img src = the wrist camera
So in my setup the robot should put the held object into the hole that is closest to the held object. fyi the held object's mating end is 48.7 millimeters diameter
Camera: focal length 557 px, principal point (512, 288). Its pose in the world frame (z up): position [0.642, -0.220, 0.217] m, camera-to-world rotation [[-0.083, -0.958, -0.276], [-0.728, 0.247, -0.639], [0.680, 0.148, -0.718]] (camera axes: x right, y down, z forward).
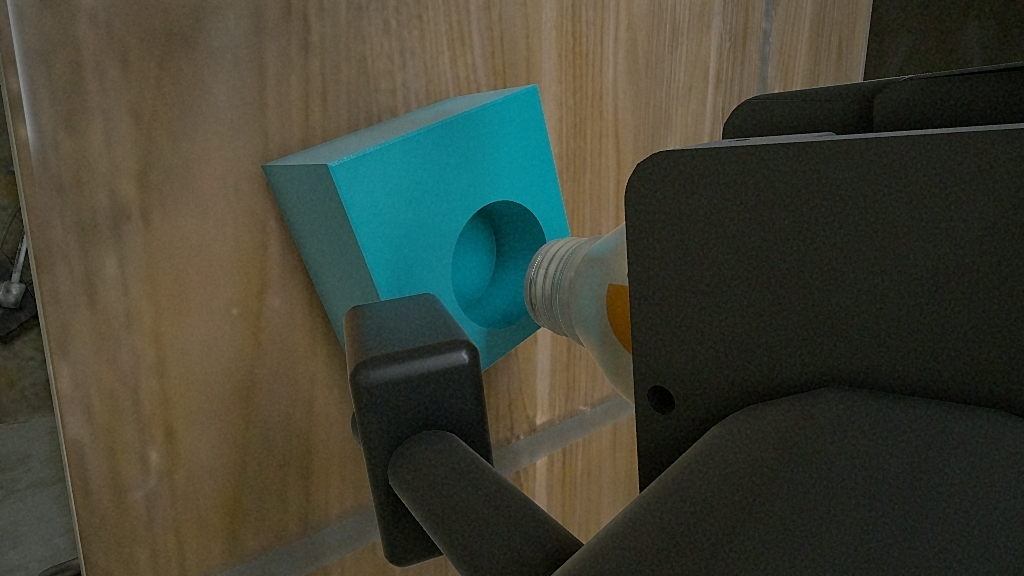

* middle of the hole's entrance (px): (503, 265)
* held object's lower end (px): (556, 284)
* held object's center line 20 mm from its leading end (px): (598, 292)
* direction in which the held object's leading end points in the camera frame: [-0.65, -0.14, 0.74]
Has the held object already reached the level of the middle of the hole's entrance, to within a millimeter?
no
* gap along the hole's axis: 26.0 mm
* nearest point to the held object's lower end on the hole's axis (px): (551, 274)
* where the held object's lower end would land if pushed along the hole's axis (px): (508, 274)
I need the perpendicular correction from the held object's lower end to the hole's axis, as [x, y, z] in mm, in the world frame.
[4.1, 2.1, 0.0]
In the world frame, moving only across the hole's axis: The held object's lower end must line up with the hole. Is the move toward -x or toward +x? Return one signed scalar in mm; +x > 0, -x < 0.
4.1
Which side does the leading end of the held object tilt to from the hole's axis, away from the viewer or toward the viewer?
away
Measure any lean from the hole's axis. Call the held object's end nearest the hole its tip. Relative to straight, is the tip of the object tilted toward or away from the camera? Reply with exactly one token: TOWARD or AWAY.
AWAY
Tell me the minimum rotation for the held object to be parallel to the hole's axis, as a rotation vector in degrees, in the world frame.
[2, -1, 0]
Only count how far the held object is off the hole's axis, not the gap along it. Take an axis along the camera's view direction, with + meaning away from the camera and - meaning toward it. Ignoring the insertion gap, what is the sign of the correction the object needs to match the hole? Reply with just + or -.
-
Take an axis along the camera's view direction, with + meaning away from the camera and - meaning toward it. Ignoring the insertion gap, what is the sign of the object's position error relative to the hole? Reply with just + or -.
+
